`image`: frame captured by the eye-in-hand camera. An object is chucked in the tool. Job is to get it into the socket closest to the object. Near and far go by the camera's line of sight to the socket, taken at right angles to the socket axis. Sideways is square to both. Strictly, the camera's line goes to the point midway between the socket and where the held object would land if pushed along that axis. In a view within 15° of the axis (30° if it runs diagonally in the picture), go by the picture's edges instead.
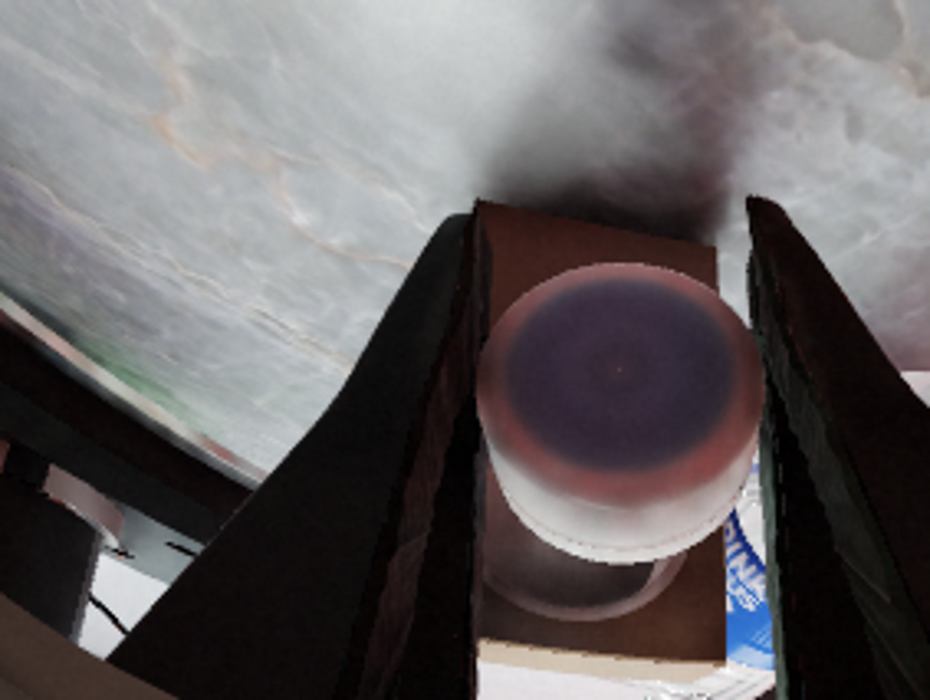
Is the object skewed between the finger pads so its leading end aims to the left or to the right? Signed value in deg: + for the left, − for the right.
-1

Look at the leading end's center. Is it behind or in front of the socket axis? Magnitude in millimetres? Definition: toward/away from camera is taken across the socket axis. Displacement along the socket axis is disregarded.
1.7 mm in front

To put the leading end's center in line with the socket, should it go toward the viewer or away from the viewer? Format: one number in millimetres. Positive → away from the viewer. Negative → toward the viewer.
1.7

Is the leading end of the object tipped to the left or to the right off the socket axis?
right

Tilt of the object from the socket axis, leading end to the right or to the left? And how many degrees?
13 degrees right

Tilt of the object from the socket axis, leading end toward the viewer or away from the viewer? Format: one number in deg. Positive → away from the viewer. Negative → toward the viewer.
8

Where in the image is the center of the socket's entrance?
[573, 507]

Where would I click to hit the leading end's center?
[623, 446]

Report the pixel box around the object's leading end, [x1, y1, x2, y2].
[494, 341, 752, 563]

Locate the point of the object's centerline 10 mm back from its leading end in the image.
[621, 409]

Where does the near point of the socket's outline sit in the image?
[517, 591]

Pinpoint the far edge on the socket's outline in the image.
[622, 430]

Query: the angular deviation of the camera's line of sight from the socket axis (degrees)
24

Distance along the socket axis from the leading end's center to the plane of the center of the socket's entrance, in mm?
27.4 mm

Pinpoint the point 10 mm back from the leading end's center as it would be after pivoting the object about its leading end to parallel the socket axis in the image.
[646, 409]

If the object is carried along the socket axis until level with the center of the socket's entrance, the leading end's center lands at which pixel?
[574, 520]
